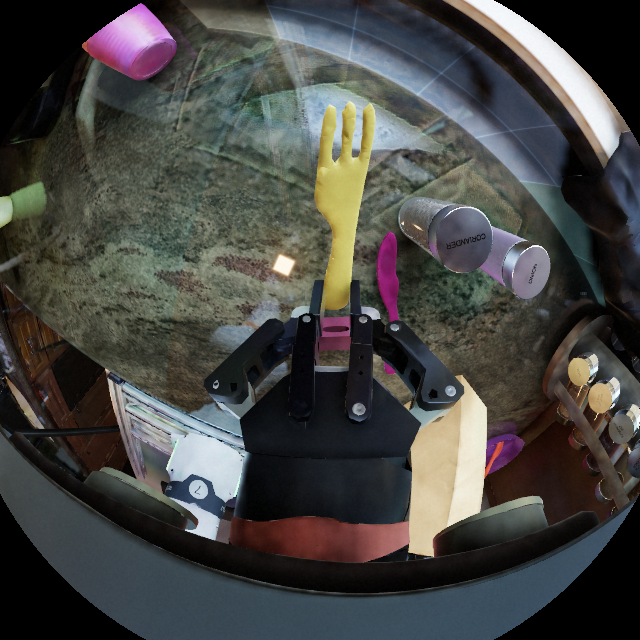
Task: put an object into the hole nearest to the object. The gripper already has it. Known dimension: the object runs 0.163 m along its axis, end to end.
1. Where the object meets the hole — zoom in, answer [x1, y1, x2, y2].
[260, 230, 380, 350]
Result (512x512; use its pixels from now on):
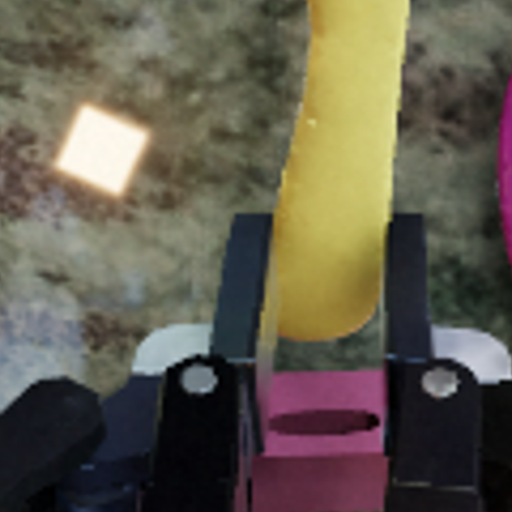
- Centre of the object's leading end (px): [315, 336]
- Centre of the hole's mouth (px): [323, 422]
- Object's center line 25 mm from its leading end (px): [320, 271]
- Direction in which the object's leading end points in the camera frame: [0.01, 0.42, 0.91]
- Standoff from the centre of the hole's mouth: 17 mm

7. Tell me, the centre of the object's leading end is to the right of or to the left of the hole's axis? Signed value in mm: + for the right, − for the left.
-4

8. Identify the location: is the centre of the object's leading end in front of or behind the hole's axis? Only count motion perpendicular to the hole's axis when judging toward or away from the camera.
Behind

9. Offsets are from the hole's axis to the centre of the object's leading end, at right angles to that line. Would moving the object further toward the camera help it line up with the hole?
Yes

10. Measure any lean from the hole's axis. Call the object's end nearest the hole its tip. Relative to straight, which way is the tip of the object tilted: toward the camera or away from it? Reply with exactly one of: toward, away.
away

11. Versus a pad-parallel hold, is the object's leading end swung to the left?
Yes
